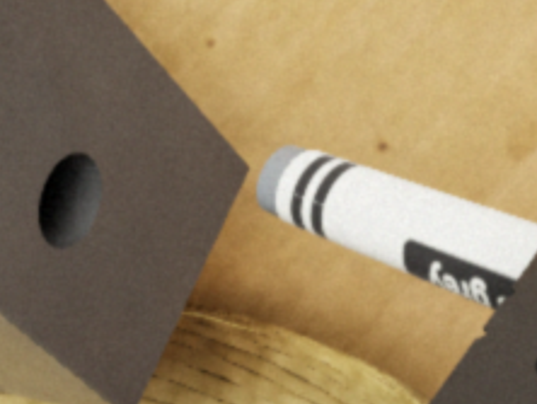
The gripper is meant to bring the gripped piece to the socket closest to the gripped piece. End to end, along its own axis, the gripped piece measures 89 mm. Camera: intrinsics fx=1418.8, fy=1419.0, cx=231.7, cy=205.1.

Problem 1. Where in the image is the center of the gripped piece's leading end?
(277, 177)
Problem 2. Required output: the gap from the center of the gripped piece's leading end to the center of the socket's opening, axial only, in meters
0.0274 m
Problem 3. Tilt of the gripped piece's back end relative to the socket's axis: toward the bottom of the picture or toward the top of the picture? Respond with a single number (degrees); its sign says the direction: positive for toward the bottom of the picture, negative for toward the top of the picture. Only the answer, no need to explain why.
10
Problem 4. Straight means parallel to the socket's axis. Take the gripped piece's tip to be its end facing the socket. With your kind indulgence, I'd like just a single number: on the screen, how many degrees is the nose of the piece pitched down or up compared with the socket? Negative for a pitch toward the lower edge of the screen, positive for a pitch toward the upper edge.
+10°
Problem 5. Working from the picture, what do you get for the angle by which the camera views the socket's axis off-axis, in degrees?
44 deg
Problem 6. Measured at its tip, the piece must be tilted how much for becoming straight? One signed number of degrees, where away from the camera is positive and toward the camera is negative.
-17°
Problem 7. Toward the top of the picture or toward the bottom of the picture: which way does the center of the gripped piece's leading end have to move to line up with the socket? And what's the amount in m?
Down, 0.0045 m
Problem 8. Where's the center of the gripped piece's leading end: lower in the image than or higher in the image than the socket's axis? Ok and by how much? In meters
Higher, 0.0045 m
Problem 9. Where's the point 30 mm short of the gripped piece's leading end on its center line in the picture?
(452, 241)
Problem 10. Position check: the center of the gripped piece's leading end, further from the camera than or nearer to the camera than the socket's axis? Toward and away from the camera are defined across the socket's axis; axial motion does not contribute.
Further
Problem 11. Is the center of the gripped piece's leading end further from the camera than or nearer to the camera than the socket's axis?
Further
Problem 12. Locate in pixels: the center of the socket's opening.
(70, 200)
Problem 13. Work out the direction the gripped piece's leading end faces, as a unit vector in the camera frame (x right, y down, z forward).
[-0.53, -0.22, 0.82]
